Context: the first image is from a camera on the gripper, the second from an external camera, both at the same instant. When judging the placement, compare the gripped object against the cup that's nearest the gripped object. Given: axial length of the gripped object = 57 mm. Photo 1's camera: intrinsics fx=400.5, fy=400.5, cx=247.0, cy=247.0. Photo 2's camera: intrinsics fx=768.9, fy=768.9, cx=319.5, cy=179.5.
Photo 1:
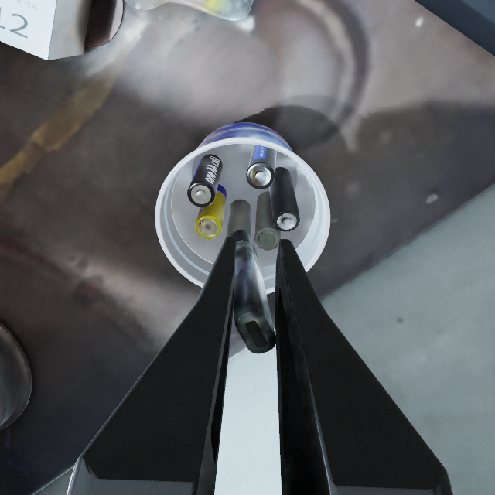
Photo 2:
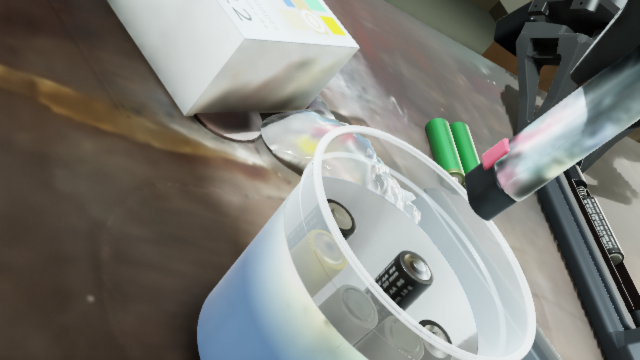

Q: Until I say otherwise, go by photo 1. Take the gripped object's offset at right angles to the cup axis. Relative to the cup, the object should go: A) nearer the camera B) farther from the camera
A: A
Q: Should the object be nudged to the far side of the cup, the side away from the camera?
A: No
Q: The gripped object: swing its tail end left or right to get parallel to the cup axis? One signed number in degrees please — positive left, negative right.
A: 5
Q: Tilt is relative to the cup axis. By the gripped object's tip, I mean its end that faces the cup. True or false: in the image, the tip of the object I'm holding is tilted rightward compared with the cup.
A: False
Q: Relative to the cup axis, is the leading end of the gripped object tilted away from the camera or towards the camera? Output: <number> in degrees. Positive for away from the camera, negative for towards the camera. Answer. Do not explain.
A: 1
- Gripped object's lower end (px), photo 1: x=242, y=246
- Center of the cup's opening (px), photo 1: x=242, y=226
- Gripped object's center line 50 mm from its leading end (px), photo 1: x=254, y=320
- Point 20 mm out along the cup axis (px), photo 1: x=241, y=246
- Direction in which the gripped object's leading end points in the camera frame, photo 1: [-0.08, -0.48, 0.88]
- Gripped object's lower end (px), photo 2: x=475, y=198
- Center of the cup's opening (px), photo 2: x=431, y=234
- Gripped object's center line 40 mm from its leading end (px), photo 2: x=602, y=107
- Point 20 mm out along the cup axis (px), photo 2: x=481, y=190
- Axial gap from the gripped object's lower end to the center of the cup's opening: 18 mm
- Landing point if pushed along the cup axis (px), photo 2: x=431, y=236
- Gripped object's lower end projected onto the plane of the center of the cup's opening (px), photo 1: x=243, y=228
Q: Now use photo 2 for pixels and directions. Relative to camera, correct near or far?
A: Far
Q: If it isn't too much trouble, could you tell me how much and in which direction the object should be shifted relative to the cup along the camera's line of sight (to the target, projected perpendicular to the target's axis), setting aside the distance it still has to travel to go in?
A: 1 mm away from the camera
